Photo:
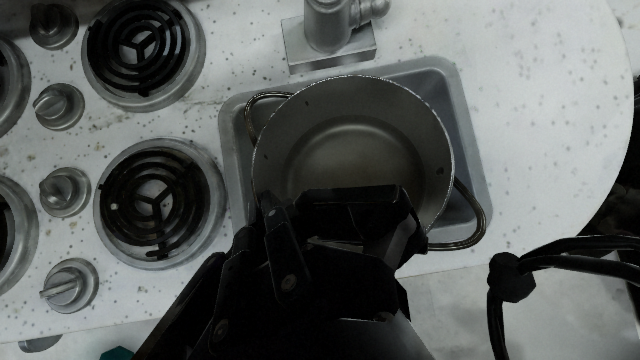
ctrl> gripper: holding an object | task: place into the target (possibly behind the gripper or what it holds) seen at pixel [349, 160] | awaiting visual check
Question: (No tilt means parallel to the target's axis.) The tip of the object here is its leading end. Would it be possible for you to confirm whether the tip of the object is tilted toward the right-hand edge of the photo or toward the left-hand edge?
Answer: It is tilted toward the right-hand edge.
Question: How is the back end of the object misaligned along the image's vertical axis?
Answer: Tilted up
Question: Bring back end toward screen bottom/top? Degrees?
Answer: Toward screen bottom, 10°
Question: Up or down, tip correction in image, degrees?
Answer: Up 10°
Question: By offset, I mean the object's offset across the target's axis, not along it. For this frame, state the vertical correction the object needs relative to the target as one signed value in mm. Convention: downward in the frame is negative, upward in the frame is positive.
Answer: +25.8 mm
